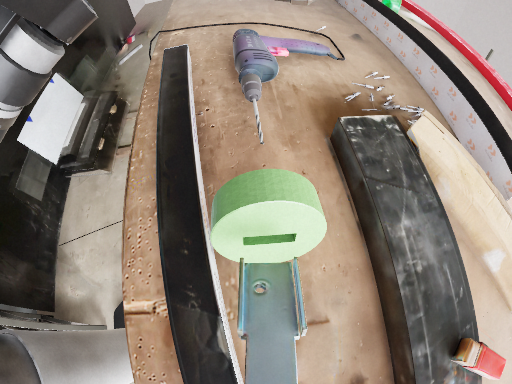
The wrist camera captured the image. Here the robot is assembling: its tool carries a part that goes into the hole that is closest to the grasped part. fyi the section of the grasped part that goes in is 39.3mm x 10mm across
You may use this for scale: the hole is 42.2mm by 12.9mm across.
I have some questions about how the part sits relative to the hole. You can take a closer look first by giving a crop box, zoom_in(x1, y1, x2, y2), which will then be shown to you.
zoom_in(170, 174, 380, 384)
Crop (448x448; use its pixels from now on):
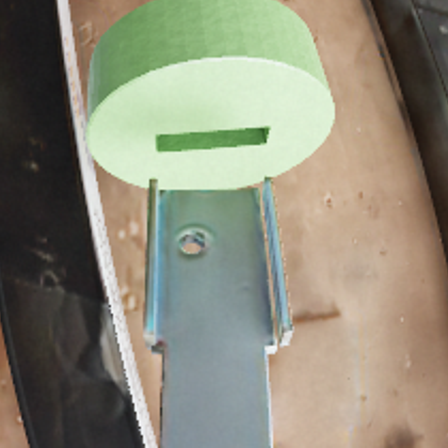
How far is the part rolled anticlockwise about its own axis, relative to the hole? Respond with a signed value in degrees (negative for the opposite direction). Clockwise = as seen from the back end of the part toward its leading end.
+1
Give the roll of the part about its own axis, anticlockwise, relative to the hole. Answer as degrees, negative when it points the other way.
+1
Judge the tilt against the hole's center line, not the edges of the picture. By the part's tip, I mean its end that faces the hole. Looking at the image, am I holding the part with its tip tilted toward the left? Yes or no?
No
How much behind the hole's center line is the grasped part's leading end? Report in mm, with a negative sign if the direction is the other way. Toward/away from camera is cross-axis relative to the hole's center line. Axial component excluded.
-11.8
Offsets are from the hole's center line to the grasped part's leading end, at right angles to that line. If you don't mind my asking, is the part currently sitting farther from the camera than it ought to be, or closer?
closer
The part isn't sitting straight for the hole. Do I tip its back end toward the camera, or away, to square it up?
Away
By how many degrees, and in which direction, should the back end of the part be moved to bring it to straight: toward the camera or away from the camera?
14°, away from the camera
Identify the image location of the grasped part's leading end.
(210, 185)
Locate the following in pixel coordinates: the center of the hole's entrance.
(212, 140)
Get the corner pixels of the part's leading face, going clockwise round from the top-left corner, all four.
(148, 176), (270, 172), (268, 192), (151, 196)
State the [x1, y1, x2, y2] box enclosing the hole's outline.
[154, 125, 270, 152]
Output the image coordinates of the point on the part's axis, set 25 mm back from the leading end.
(212, 250)
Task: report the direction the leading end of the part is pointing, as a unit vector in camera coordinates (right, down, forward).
[0.01, -0.55, 0.83]
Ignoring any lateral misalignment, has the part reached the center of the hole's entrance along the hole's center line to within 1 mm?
No
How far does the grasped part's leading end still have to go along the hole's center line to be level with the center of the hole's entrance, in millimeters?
24.1 mm
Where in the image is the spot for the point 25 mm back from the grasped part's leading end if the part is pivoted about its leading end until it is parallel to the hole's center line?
(218, 257)
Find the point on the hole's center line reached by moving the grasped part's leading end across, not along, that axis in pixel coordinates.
(220, 199)
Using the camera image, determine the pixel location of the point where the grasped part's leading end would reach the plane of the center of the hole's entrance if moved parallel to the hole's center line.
(202, 123)
